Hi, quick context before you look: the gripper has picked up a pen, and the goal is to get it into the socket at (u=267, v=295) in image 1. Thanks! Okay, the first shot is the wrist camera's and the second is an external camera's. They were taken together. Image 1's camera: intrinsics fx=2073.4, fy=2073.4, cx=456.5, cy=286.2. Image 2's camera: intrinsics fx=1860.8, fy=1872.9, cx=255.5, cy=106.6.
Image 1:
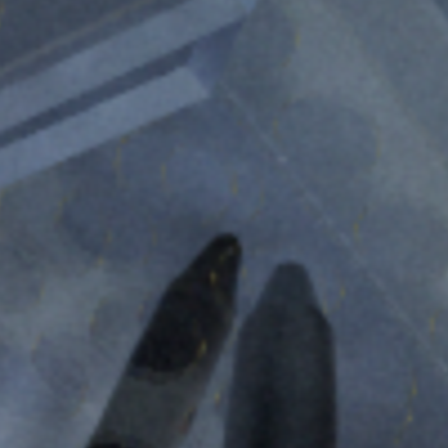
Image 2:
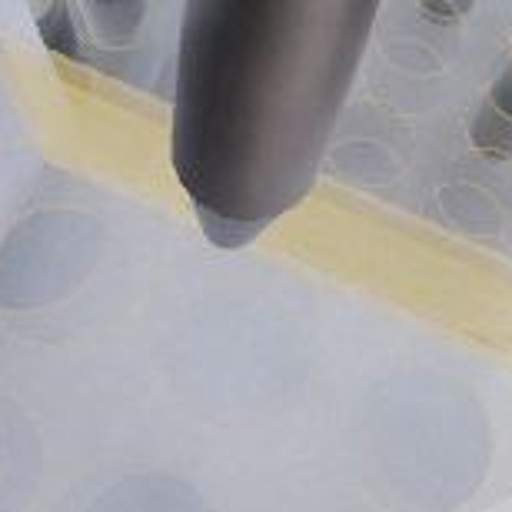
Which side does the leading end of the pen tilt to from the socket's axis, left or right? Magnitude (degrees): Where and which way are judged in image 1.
9° left

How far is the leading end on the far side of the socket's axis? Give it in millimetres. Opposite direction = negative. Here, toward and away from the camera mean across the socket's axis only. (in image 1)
-6.4

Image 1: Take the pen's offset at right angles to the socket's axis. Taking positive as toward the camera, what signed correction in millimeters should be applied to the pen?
-6.4 mm

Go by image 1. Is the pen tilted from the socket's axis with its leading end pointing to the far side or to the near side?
far side
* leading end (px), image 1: (289, 271)
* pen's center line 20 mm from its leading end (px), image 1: (283, 382)
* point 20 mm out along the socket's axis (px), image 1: (221, 424)
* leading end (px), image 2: (228, 229)
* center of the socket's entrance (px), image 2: (233, 323)
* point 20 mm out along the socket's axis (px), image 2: (232, 283)
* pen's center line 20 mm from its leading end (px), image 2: (256, 104)
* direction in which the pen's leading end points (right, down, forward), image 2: [-0.10, 0.45, 0.89]
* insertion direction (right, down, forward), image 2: [-0.01, 0.24, 0.97]
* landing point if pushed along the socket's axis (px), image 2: (228, 234)
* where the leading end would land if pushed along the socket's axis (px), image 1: (294, 258)
